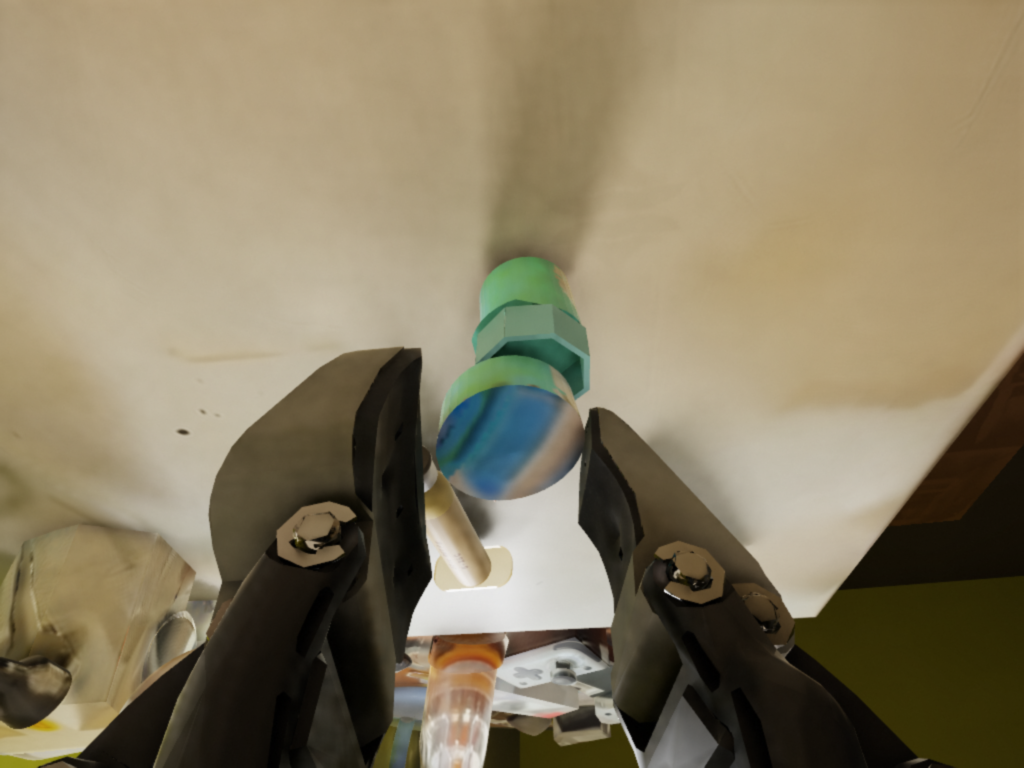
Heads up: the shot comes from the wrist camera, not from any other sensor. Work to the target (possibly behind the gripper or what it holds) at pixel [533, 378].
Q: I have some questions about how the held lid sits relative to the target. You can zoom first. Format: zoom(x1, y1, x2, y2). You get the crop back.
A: zoom(350, 280, 650, 580)
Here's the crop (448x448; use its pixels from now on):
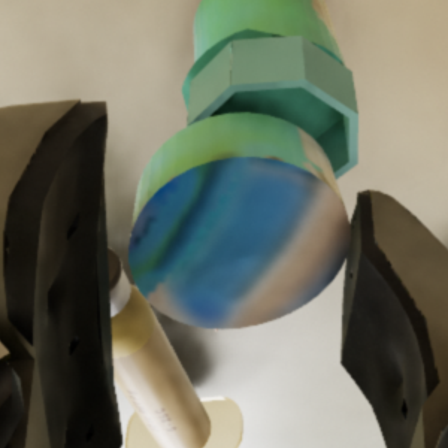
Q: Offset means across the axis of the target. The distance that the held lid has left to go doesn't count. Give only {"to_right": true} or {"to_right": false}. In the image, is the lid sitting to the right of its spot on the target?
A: {"to_right": false}
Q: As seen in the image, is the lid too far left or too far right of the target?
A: Too far left
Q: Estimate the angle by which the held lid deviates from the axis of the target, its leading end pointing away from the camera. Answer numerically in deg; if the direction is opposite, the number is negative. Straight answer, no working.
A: +15.6
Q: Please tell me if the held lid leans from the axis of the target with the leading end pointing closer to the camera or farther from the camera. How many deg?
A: 15.6 degrees farther
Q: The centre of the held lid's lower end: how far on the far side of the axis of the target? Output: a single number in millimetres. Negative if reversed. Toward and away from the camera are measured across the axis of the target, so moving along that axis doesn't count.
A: +5.8
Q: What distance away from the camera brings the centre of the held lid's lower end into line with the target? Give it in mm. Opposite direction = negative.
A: -5.8
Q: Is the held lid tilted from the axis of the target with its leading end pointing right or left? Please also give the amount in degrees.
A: 0.9 degrees left
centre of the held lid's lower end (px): (234, 200)
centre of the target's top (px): (274, 146)
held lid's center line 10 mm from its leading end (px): (234, 239)
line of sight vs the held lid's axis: 34.5 degrees
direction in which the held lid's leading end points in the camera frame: [-0.01, -0.52, 0.86]
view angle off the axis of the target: 46.0 degrees
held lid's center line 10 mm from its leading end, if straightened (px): (233, 252)
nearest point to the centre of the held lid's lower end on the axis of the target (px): (275, 175)
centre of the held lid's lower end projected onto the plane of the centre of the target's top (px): (234, 171)
